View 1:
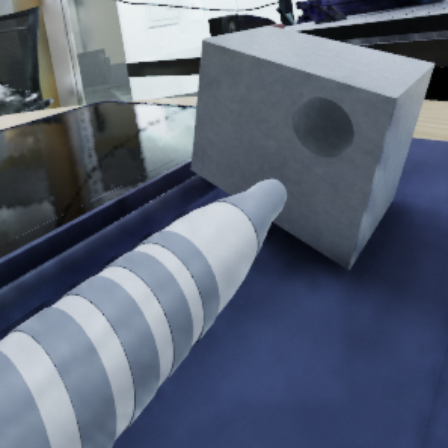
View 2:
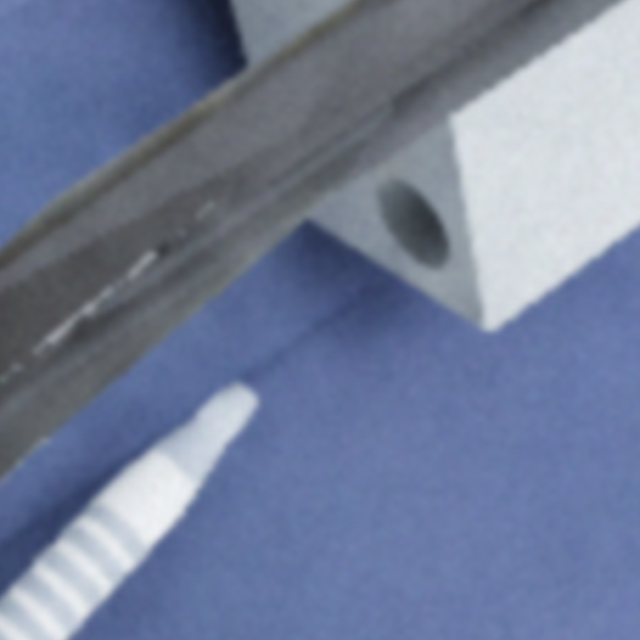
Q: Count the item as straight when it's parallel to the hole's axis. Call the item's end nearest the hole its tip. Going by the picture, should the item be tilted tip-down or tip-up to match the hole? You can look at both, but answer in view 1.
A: tip-up

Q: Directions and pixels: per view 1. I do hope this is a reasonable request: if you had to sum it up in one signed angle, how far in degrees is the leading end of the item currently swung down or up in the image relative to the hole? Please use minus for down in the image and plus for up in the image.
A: -8°

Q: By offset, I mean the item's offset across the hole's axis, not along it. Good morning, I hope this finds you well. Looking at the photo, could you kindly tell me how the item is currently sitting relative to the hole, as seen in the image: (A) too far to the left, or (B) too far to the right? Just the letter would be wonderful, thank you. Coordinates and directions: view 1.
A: B

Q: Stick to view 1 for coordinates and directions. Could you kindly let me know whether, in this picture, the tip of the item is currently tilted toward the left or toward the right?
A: The tip is tilted toward the left.

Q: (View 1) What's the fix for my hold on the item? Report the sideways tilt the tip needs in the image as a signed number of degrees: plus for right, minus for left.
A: 7°
